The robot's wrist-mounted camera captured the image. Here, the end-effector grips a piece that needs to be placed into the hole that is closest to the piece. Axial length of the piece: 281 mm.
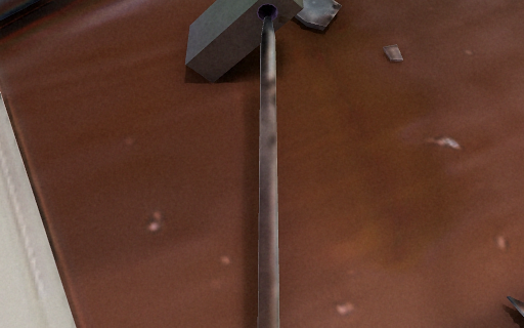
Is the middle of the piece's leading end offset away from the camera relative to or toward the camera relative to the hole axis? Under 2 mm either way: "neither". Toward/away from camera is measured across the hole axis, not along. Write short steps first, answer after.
Leading end at [267, 18], hole at [267, 12]
Gap along the axis ≈ 3.7 mm
Pushed straight in, it lands at [267, 13]
Its miss has a component of 0.7 px away from the camera
Scale that way ≈ 2.03 px/mm
Offset = 0.7 / 2.03 = 0.3 mm
Answer: neither
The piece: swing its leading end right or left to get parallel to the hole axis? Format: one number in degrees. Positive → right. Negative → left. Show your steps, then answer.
Leading end at [267, 18]
50 mm back along its center line: [271, 113]
If it were straight, that would be at [270, 104]
The difference has a component of 1.0 px right
At about 2.79 px/mm, that's 1.0 / 2.79 = 0.4 mm
Its tail end leans asin(0.4 / 50) = 0° that way
Answer: 0
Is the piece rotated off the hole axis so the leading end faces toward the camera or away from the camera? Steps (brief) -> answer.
If it were straight, the piece would be seen about 36° from end-on
It's seen about 41° from end-on
Its tail end leans 41 - 36 = 5° away from the camera, so its leading end points toward the camera
Answer: Toward
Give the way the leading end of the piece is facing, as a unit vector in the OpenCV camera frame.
[-0.02, -0.84, 0.55]
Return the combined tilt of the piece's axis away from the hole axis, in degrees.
5°
